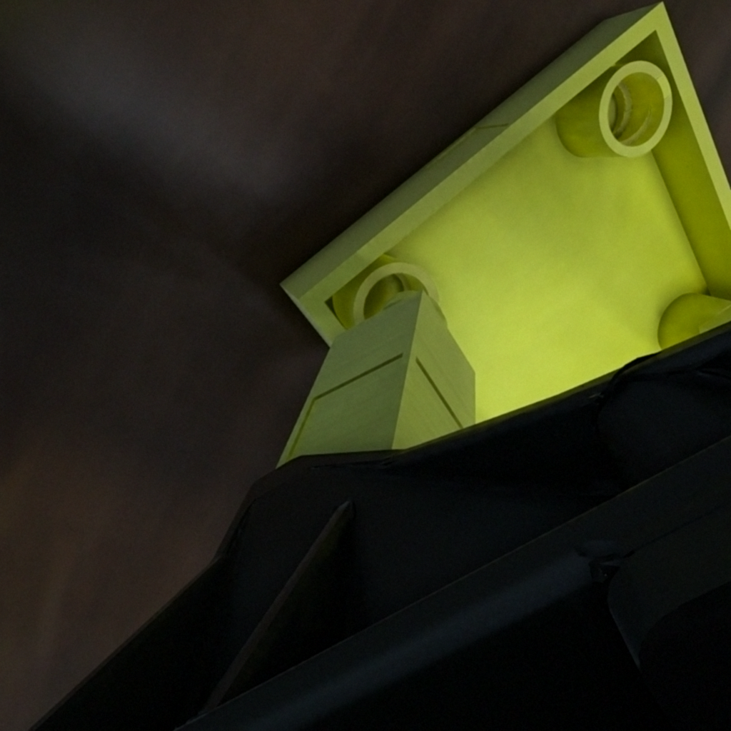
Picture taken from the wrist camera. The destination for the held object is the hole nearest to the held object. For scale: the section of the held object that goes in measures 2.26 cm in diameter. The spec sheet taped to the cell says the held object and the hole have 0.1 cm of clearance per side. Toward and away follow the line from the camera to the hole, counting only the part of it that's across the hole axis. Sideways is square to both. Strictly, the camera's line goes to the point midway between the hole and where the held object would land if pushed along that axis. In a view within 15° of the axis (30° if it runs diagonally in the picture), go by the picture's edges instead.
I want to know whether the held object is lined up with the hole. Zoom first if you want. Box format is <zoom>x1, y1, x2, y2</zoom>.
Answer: <zoom>280, 100, 730, 550</zoom>
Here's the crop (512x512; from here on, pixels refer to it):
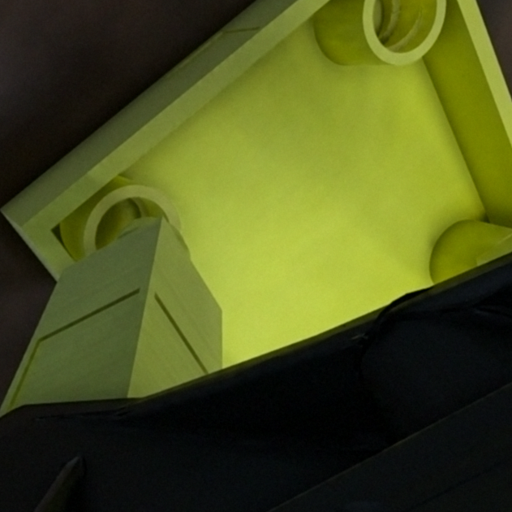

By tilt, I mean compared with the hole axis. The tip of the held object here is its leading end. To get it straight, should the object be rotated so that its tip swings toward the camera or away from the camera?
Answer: Toward the camera

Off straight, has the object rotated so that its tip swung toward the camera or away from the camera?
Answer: Away from the camera

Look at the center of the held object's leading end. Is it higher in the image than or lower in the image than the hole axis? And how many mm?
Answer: Lower, 0.6 mm
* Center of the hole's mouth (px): (133, 237)
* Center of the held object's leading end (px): (150, 249)
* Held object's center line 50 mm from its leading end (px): (131, 338)
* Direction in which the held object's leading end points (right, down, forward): [0.15, -0.47, 0.87]
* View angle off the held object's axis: 24.3°
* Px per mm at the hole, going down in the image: 3.3
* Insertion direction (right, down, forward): [-0.33, -0.29, 0.90]
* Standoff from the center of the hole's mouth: 12.5 mm
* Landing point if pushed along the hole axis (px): (133, 240)
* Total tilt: 29.7°
